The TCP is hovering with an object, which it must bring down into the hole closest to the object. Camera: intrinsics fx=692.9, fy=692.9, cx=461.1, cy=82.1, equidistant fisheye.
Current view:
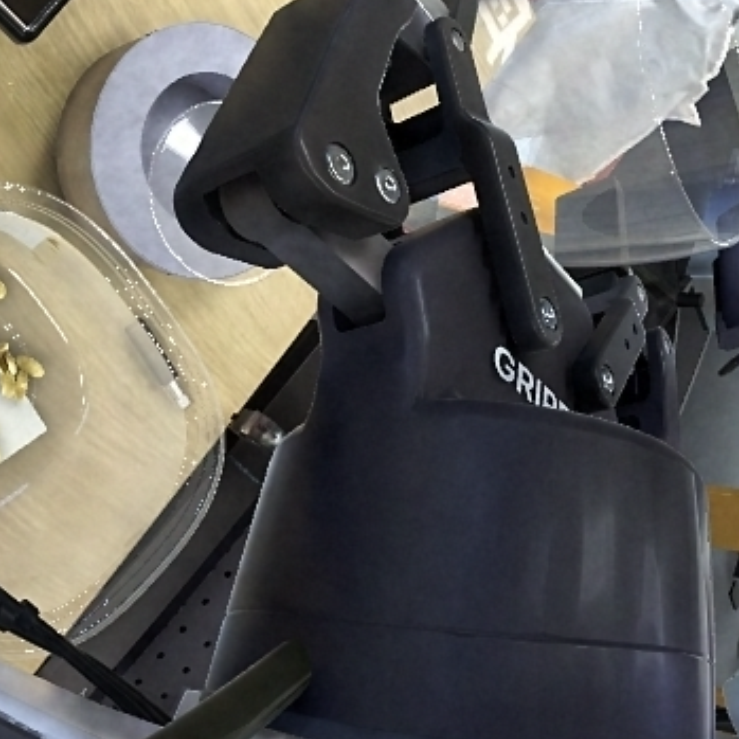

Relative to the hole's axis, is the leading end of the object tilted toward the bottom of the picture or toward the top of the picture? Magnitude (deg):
down, 7 degrees
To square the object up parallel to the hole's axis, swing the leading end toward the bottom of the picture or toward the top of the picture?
up
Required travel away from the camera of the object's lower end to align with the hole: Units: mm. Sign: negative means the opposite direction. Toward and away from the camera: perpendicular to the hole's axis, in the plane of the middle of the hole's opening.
26.1
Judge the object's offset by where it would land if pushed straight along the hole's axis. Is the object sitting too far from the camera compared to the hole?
No
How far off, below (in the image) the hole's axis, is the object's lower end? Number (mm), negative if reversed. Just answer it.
20.0
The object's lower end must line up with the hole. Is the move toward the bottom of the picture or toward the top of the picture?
up
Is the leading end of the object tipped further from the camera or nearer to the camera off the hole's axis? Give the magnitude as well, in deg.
nearer, 1 degree
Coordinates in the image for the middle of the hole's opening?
[211, 150]
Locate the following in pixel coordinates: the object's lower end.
[230, 192]
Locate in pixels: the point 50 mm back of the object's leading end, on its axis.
[301, 178]
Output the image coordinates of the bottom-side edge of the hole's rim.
[215, 229]
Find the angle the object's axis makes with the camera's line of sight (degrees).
33 degrees
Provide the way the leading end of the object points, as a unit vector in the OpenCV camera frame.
[-0.77, 0.22, 0.60]
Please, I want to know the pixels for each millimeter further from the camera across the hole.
1.6
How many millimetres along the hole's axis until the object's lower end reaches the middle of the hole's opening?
60.4 mm
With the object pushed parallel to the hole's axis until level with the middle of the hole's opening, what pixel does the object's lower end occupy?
[168, 191]
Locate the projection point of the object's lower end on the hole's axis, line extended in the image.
[277, 145]
